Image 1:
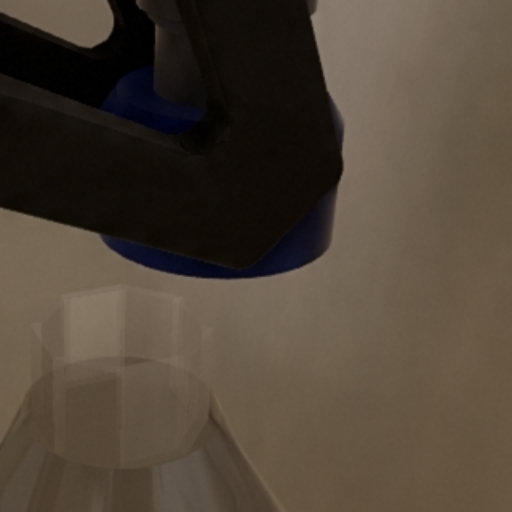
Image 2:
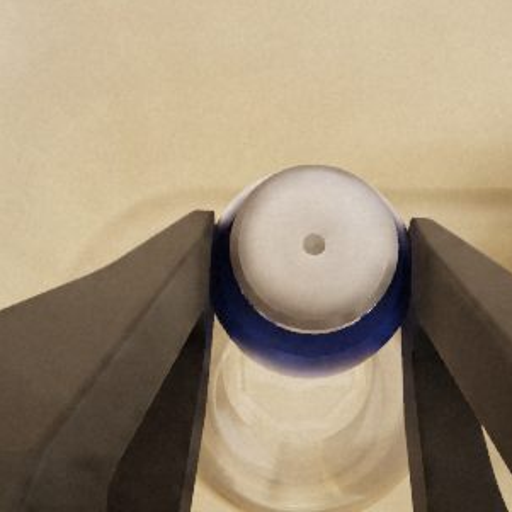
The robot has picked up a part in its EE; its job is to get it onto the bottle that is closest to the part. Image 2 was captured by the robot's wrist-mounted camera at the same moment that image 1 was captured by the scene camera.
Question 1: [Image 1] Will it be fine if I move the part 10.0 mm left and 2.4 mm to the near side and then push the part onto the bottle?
Yes. It's already straight, so go ahead.
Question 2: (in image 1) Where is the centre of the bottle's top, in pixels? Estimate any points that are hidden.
[121, 325]
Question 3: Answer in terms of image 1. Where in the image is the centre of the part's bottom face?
[213, 225]
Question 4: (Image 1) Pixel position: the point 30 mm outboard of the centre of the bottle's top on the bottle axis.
[125, 73]
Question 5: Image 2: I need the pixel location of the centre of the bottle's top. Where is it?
[297, 362]
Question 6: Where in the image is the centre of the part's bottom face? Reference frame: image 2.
[308, 282]
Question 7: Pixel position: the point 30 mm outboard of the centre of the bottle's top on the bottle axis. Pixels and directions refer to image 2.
[297, 347]
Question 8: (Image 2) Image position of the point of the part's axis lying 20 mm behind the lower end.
[311, 259]
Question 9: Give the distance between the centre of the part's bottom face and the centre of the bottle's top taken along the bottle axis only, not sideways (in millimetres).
12.0 mm
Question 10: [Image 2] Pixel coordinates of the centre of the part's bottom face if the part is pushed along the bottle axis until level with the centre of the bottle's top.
[307, 293]
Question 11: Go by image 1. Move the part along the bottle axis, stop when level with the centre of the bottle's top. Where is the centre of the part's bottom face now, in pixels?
[208, 319]
